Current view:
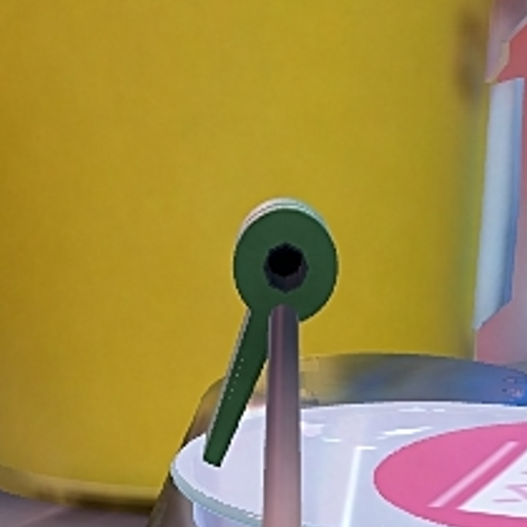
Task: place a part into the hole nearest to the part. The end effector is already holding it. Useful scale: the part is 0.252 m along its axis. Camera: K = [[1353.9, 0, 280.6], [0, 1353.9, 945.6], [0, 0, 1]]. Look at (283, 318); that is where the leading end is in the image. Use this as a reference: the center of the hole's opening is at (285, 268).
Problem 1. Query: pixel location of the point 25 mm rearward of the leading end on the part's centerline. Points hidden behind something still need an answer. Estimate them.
(283, 407)
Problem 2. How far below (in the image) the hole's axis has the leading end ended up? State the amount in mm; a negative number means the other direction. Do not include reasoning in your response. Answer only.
+6
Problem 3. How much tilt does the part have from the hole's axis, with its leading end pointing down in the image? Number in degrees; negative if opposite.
-20
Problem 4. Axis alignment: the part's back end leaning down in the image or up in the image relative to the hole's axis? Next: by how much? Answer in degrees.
20 degrees down
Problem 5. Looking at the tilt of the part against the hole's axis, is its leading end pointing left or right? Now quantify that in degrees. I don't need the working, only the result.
1 degree right
